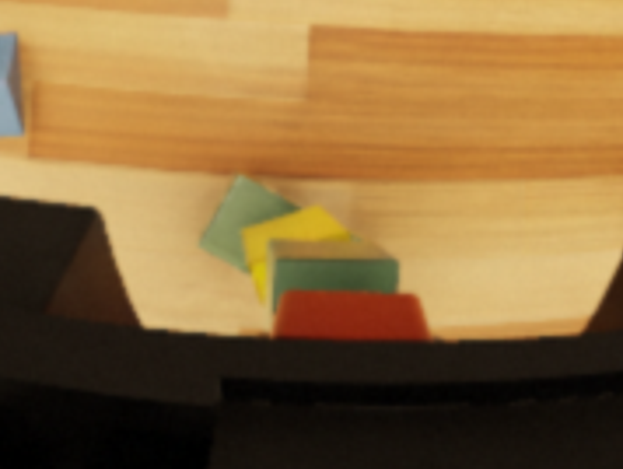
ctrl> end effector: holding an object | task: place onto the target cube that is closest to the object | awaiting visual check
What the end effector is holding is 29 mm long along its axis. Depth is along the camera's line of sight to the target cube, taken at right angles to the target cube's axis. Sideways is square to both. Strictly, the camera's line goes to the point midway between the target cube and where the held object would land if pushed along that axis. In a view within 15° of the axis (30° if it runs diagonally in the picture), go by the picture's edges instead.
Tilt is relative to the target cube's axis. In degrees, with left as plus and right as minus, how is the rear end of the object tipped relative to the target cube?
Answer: +10°
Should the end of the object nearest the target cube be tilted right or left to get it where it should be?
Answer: left
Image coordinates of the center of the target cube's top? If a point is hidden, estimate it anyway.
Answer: (335, 319)
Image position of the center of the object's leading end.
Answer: (348, 354)
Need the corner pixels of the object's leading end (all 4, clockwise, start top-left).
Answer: (279, 287), (422, 291), (414, 414), (275, 410)
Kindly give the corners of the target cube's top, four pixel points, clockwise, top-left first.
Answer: (274, 257), (401, 259), (394, 376), (268, 376)
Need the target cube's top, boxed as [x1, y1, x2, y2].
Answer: [268, 257, 401, 376]
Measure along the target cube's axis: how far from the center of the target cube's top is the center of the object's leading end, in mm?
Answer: Can't tell exactly at this size: roughly 14 to 34 mm. A closer look would help.
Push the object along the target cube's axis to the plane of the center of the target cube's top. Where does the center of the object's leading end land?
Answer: (335, 331)
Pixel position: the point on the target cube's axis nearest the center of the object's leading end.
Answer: (347, 340)
